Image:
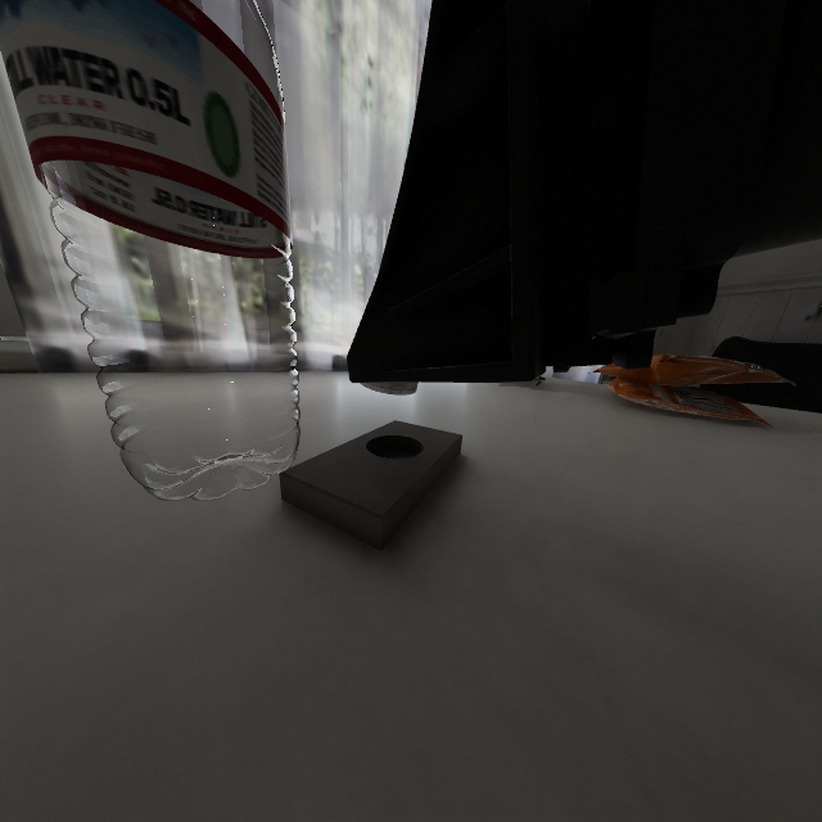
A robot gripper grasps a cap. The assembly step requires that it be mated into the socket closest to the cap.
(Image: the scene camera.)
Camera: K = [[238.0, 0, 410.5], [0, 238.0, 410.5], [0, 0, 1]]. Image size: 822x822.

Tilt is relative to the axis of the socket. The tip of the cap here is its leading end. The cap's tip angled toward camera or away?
away

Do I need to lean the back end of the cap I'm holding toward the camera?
No.

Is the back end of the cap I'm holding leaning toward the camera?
Yes.

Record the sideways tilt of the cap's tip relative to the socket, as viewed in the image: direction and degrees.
Left, 8°

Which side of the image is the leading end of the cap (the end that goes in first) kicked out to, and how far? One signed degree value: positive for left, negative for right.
8°

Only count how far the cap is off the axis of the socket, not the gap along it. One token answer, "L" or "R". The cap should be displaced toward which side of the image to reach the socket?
R
